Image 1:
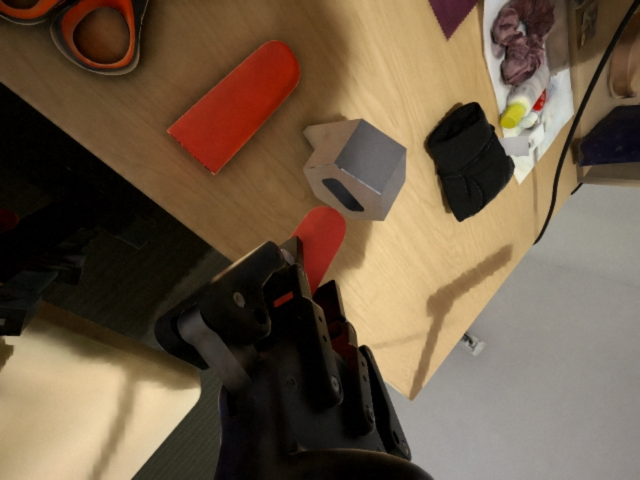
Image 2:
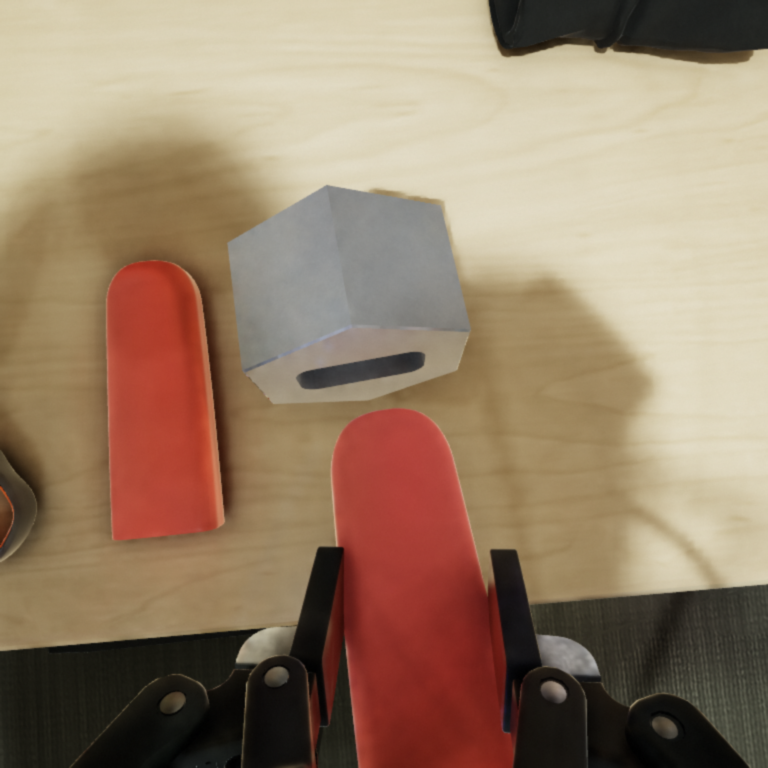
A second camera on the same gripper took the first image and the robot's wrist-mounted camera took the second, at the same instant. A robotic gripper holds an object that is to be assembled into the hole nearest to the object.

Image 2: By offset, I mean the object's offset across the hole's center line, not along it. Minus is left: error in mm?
3.9 mm
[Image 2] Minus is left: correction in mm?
-3.9 mm
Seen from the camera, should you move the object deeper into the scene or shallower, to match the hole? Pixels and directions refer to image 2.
Shallower
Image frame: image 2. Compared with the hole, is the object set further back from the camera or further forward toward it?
Further back
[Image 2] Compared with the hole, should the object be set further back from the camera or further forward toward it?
Further forward
